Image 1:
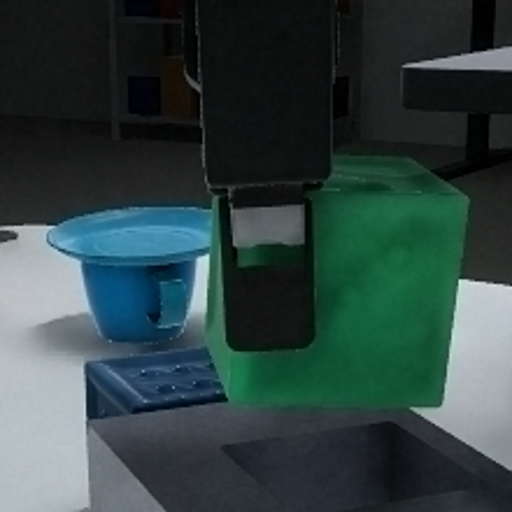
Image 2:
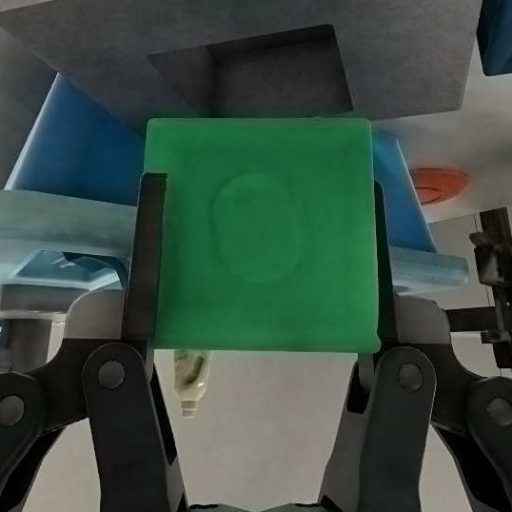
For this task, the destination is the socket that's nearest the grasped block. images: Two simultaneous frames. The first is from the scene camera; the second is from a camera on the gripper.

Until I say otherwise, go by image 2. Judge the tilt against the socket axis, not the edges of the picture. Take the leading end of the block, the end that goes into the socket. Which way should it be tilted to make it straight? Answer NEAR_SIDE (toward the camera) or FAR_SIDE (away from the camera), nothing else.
FAR_SIDE
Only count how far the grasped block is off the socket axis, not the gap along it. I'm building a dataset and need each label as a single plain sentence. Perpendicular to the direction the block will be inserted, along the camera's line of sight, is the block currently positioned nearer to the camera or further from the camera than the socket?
It is positioned nearer to the camera.
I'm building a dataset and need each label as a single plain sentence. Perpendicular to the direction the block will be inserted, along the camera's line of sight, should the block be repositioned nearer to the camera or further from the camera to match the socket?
It should be repositioned further from the camera.
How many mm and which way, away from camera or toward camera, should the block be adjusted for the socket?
8.8 mm away from the camera.
